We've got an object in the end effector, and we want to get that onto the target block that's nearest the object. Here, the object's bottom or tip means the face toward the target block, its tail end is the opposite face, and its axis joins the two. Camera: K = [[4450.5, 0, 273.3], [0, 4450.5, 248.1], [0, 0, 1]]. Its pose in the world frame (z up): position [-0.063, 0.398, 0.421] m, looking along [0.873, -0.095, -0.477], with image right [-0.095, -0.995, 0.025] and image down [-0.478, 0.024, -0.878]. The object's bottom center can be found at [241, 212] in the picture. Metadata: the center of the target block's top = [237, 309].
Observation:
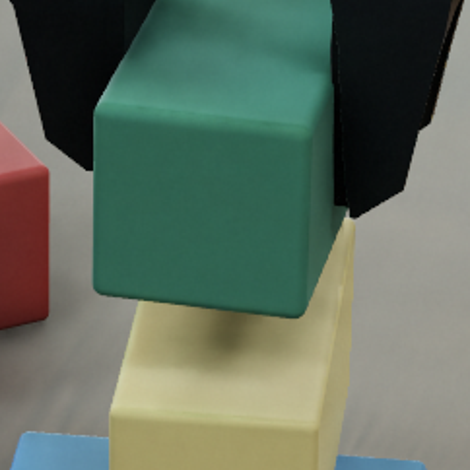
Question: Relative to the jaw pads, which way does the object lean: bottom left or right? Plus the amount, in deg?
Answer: 0°
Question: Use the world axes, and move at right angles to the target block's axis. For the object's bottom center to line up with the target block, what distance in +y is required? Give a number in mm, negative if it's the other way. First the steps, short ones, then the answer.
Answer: Move right ≈ -0.3 mm, along [-0.10, -1.00, 0.00]
Move away from the camera ≈ -5.7 mm, along [1.00, -0.10, 0.00]
y: -0.3 × -1.0 + -5.7 × -0.1 = 0.9 mm
Final answer: 0.9
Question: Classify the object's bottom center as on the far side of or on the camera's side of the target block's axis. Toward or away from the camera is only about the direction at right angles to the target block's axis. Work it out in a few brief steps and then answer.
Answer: Bottom at [241, 212], target block at [237, 309]
Gap along the axis ≈ 12.7 mm
Pushed straight on, it lands at [239, 289]
Its miss has a component of 19.2 px away from the camera
Scale that way ≈ 3.39 px/mm
Offset = 19.2 / 3.39 = 5.7 mm
Final answer: far side
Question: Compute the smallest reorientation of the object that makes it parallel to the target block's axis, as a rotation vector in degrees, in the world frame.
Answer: [0, -1, 0]
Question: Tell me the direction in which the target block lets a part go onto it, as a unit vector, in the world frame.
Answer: [0.00, 0.00, -1.00]
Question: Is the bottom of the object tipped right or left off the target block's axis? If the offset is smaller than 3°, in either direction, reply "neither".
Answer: neither
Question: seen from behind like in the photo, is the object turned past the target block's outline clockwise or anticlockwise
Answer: clockwise
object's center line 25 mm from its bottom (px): [246, 54]
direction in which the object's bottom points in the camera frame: [-0.03, 0.88, 0.47]
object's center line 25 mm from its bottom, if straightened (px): [245, 55]
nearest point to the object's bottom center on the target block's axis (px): [239, 231]
